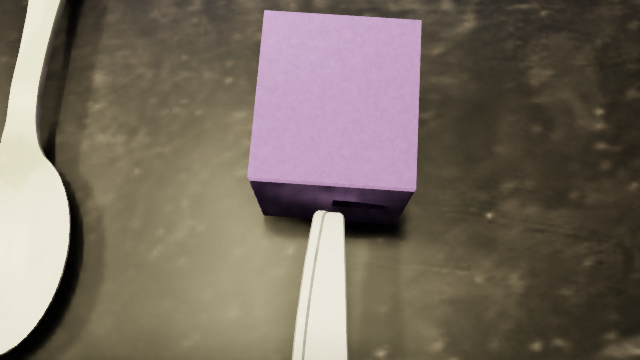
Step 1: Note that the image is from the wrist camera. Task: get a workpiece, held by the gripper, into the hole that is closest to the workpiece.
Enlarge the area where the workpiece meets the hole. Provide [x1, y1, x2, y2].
[200, 110, 450, 360]
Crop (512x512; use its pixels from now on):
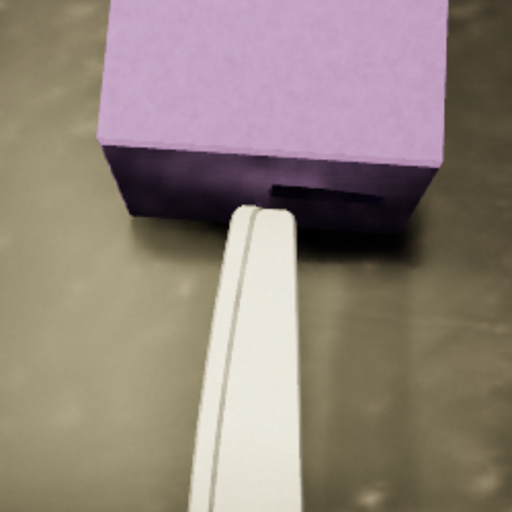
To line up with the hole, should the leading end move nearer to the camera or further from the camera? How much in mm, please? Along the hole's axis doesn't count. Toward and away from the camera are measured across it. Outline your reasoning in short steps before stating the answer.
Leading end at [264, 209], hole at [326, 194]
Gap along the axis ≈ 2.6 mm
Pushed straight in, it lands at [265, 187]
Its miss has a component of 3.3 px nearer to the camera
Scale that way ≈ 1.97 px/mm
Offset = 3.3 / 1.97 = 1.7 mm
Answer: Further, 1.7 mm
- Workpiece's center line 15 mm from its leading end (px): [254, 344]
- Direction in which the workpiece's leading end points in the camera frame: [0.07, -0.96, 0.26]
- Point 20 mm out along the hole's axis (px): [316, 372]
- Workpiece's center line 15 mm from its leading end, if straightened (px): [255, 344]
